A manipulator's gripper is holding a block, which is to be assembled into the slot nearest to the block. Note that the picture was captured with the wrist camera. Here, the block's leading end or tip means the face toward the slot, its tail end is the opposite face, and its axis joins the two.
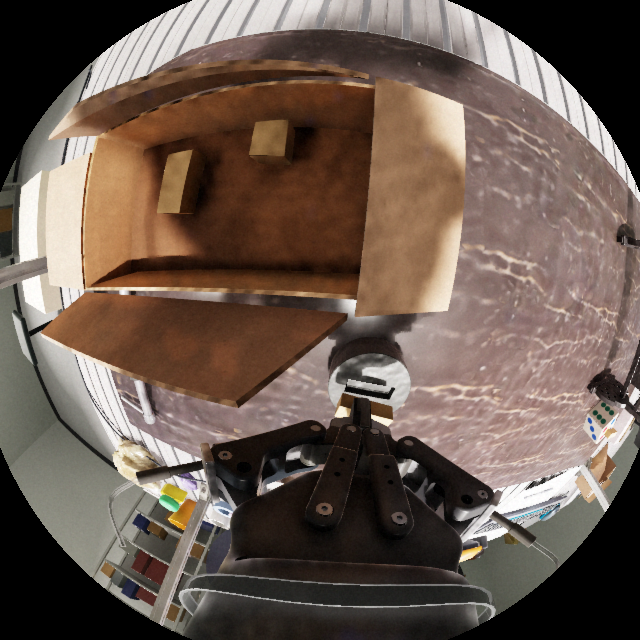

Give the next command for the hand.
Swing the block's tail end 6 degrees to the right and 3 degrees toward the viewer, pivoting on its leading end. Roll it 3 degrees anticlockwise, as seen from its tail end. Move the block 5.2 mm to the right and 3.0 mm away from the viewer. Then slide it straight in.
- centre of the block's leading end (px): [365, 405]
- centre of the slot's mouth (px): [369, 389]
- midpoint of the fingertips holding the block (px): [358, 409]
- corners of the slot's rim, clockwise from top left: [347, 378], [395, 387], [390, 400], [343, 391]
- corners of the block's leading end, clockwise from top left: [342, 391], [392, 406], [385, 416], [337, 402]
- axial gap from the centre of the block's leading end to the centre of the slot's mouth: 23.1 mm
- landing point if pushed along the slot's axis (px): [363, 387]
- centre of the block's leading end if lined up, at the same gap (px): [371, 407]
